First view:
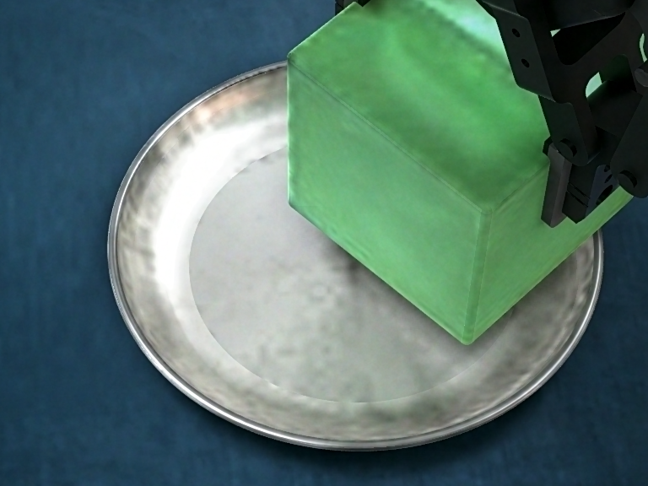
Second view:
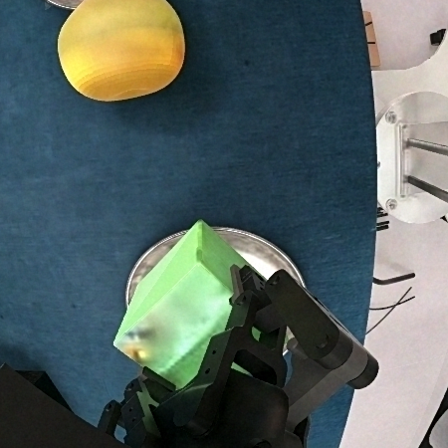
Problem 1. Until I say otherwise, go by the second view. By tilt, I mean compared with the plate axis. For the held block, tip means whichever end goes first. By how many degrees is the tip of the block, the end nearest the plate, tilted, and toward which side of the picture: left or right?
7° to the left
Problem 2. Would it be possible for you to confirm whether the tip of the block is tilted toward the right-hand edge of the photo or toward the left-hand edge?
It is tilted toward the left-hand edge.
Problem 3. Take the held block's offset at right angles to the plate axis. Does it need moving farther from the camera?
Yes.
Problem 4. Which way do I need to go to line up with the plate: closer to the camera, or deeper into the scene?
Deeper into the scene.
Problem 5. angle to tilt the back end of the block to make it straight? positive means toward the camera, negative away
-2°
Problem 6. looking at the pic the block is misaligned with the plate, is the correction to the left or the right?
to the right
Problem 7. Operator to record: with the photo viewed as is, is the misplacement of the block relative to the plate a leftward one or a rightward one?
Leftward
